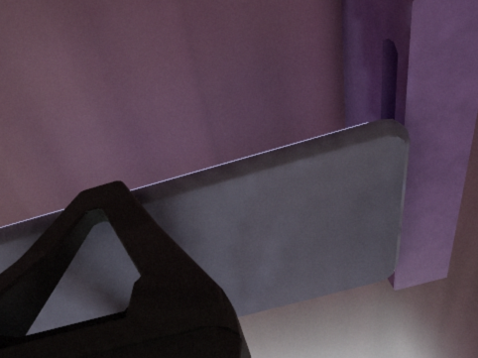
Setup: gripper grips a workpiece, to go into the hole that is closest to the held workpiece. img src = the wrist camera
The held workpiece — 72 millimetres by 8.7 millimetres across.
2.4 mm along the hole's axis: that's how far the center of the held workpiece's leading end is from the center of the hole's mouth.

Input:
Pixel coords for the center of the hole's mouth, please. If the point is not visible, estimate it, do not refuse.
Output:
(386, 143)
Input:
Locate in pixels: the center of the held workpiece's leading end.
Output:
(401, 206)
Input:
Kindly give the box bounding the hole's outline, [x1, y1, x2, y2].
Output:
[378, 38, 397, 223]
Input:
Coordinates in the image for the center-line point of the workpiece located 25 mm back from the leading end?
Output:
(329, 225)
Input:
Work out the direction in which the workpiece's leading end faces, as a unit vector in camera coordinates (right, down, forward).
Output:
[0.96, -0.26, -0.09]
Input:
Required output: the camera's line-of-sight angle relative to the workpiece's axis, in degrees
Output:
69
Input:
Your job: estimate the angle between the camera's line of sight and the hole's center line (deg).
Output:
69
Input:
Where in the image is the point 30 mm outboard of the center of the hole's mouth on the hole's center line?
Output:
(302, 167)
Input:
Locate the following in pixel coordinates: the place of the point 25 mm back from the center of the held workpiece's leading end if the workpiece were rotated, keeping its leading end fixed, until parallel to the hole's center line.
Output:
(329, 225)
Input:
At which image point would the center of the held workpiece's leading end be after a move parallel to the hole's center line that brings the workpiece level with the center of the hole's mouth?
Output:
(407, 204)
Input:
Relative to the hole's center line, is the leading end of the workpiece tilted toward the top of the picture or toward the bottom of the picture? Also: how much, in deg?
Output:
0°
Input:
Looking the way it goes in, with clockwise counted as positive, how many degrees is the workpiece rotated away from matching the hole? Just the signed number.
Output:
+2
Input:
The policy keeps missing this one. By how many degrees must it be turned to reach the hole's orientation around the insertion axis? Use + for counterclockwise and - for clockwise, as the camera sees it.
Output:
2°
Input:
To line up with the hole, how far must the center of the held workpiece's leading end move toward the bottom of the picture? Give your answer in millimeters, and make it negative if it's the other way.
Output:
-22.3
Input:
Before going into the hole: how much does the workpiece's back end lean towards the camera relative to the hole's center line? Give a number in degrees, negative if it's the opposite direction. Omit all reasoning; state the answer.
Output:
0
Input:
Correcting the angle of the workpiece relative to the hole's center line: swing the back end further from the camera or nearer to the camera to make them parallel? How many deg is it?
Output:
0°
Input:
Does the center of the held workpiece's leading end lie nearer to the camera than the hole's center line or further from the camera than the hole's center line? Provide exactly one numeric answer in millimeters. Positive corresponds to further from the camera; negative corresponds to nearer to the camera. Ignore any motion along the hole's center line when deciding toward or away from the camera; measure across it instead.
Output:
-3.3
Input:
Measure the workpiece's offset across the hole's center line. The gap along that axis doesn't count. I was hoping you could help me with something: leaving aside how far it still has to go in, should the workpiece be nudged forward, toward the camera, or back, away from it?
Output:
back
